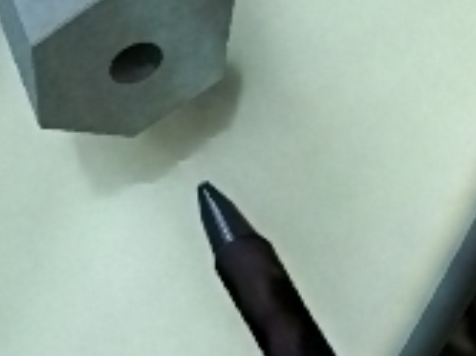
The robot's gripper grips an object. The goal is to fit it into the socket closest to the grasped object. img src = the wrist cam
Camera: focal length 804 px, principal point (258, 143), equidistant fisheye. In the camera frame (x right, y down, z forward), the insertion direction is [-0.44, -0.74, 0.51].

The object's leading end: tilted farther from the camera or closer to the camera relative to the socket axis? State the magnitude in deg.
closer, 4 deg
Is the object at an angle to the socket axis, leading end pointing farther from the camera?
no
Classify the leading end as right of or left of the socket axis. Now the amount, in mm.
right, 0.5 mm
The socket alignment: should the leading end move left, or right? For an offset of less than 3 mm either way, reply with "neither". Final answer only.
neither
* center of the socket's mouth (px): (136, 63)
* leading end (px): (202, 185)
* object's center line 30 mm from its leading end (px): (278, 322)
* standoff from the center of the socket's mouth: 31.8 mm
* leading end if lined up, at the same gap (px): (197, 181)
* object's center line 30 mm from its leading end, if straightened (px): (275, 320)
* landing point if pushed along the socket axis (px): (141, 68)
